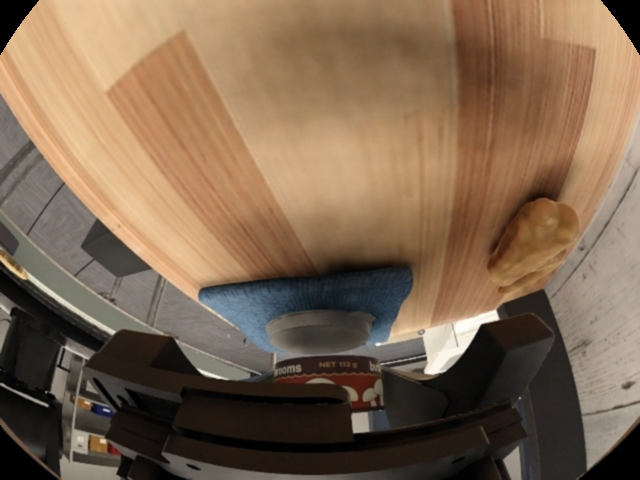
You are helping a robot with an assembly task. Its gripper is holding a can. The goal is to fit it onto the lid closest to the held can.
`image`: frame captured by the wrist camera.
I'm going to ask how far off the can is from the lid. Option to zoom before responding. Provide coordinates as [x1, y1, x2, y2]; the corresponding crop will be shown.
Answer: [190, 250, 420, 480]
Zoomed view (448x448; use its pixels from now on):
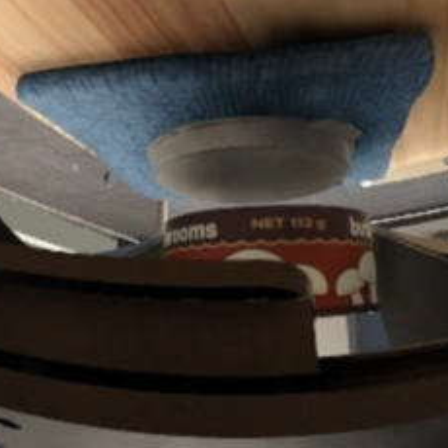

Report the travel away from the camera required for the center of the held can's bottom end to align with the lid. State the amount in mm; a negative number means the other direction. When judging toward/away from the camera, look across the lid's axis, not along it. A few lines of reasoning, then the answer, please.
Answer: Leading end at [267, 228], lid at [251, 181]
Gap along the axis ≈ 14.3 mm
Pushed straight on, it lands at [265, 187]
Its miss has a component of 6.1 px away from the camera
Scale that way ≈ 0.84 px/mm
Offset = 6.1 / 0.84 = 7.3 mm
=> -7.3

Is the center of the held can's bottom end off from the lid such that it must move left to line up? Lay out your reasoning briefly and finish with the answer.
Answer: Leading end at [267, 228], lid at [251, 181]
Gap along the axis ≈ 14.3 mm
Pushed straight on, it lands at [265, 187]
Its miss has a component of 13.9 px right
Scale that way ≈ 3.1 px/mm
Offset = 13.9 / 3.1 = 4.5 mm
=> yes
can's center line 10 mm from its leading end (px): [268, 258]
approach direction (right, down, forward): [-0.04, -0.77, 0.64]
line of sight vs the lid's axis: 73 deg
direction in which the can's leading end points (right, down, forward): [-0.02, -0.77, 0.64]
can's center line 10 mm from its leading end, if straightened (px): [269, 258]
